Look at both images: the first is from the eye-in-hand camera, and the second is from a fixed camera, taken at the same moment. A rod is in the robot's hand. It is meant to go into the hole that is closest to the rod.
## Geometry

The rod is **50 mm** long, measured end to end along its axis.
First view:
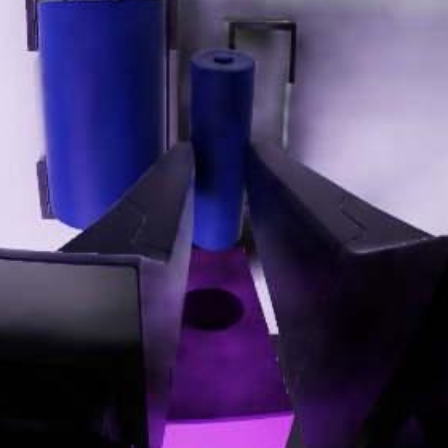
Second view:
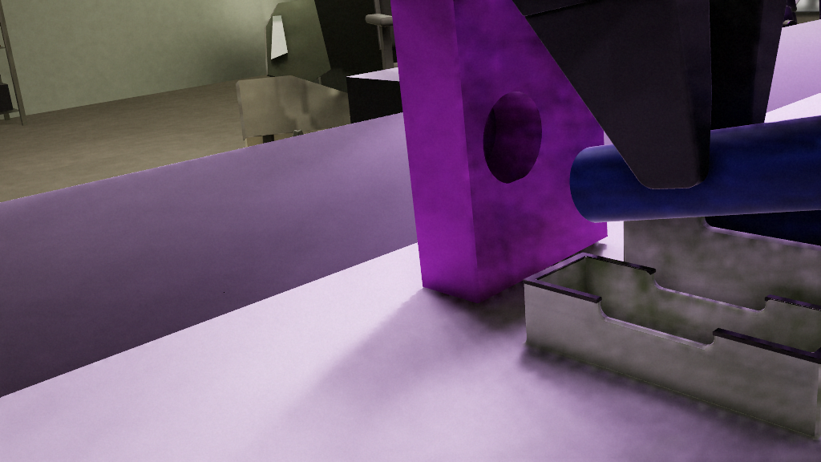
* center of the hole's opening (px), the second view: (513, 137)
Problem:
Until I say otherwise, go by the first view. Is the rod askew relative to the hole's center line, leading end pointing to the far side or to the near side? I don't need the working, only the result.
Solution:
far side
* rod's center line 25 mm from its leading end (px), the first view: (219, 155)
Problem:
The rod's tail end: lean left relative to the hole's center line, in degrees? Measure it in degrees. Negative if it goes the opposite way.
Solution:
-2
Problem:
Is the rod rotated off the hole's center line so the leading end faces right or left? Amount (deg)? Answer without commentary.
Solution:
2 deg left
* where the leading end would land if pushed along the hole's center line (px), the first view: (211, 292)
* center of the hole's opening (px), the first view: (209, 308)
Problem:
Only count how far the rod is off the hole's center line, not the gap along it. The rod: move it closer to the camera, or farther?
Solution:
Closer
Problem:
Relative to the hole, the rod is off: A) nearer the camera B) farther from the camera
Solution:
B
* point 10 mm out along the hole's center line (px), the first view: (211, 279)
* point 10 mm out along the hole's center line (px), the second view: (551, 142)
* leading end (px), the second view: (590, 185)
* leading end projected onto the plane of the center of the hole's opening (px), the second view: (512, 173)
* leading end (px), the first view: (213, 233)
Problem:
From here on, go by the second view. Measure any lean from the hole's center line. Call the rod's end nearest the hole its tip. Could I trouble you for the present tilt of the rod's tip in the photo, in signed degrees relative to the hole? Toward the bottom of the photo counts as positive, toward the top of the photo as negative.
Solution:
+12°
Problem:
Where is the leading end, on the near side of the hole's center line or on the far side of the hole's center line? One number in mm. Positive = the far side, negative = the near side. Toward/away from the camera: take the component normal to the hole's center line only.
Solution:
1.3
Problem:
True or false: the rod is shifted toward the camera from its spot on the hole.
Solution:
False
